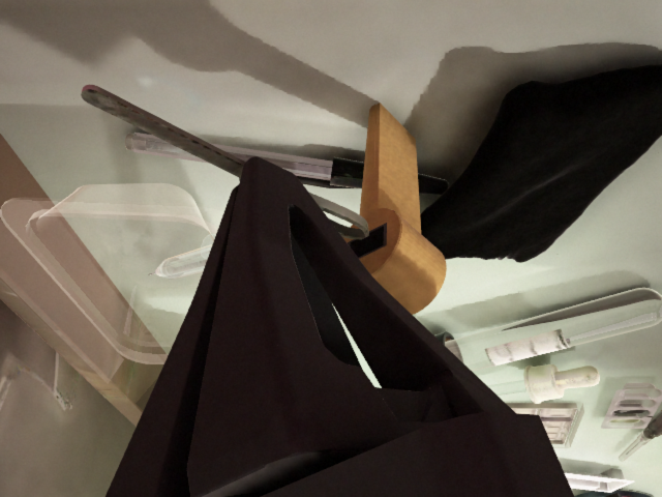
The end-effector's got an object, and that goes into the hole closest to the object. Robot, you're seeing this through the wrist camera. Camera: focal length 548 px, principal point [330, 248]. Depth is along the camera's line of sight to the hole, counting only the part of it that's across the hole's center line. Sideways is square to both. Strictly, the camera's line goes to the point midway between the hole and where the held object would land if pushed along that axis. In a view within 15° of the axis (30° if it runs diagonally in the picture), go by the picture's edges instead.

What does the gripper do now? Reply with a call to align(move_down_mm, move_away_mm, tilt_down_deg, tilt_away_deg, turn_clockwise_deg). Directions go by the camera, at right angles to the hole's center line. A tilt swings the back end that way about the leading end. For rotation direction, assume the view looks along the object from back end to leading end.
align(2.2, 2.5, -9, 10, -2)

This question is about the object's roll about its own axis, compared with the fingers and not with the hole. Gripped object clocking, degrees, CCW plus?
-10°

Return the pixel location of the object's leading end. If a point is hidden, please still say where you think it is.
[364, 233]

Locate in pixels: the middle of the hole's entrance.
[366, 243]

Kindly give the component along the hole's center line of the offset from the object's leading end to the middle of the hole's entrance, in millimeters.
4.5 mm

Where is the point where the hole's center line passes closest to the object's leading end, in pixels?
[356, 236]

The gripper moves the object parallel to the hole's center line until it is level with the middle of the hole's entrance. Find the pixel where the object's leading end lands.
[374, 241]

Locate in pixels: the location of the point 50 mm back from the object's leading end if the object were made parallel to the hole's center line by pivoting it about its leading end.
[230, 124]
